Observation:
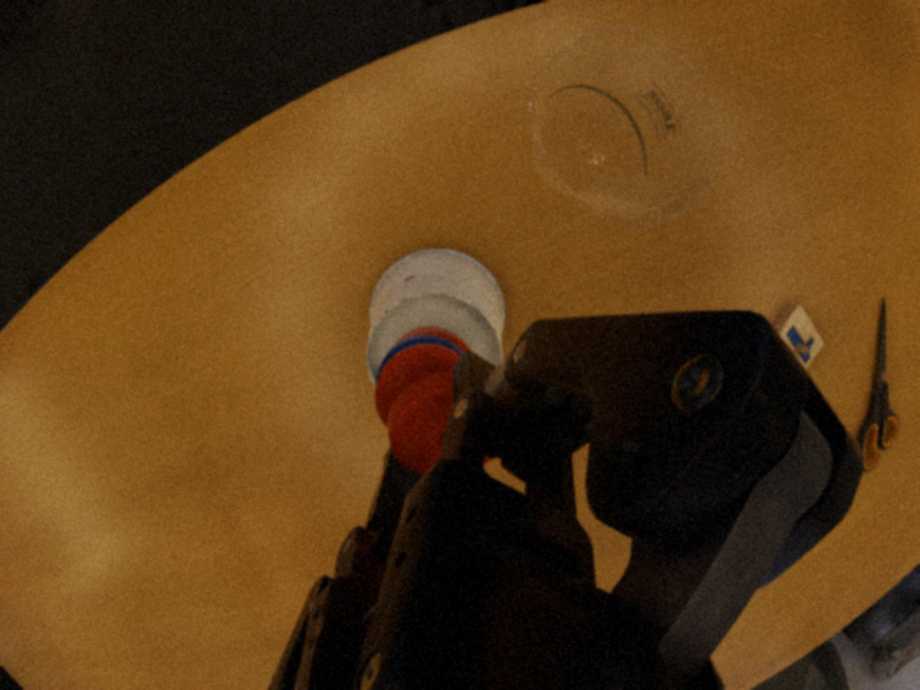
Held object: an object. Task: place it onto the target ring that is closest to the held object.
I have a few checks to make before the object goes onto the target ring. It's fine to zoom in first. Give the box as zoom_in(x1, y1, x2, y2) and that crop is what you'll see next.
zoom_in(300, 230, 560, 490)
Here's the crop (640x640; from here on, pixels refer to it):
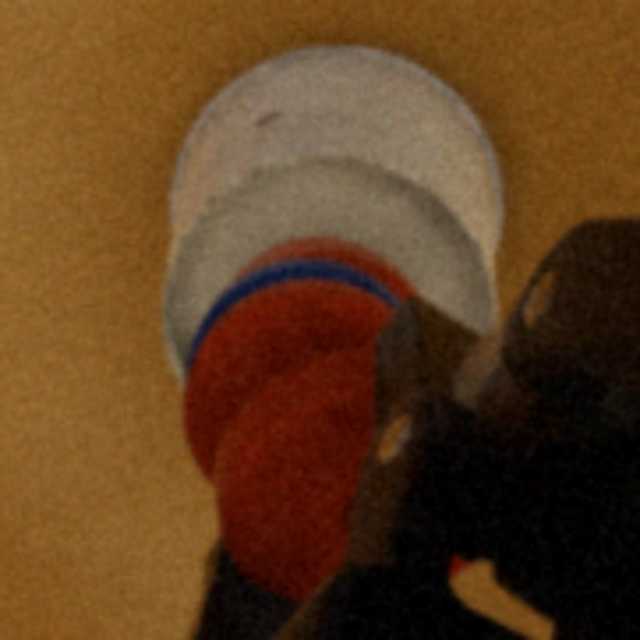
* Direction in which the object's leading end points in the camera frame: [-0.23, -0.48, 0.85]
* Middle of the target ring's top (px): (311, 420)
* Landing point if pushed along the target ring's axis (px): (355, 421)
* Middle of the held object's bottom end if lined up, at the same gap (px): (307, 463)

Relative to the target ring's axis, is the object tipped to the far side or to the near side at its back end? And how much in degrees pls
Far side, 14 degrees

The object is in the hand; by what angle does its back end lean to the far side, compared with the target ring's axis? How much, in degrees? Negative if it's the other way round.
14
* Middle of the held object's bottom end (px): (356, 464)
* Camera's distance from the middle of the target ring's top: 16.0 cm
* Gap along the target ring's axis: 15 mm
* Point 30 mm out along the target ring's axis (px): (302, 512)

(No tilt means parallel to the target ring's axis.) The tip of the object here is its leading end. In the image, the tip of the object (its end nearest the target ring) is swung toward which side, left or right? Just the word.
left

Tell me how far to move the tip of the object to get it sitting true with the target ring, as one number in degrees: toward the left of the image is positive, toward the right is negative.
-12°
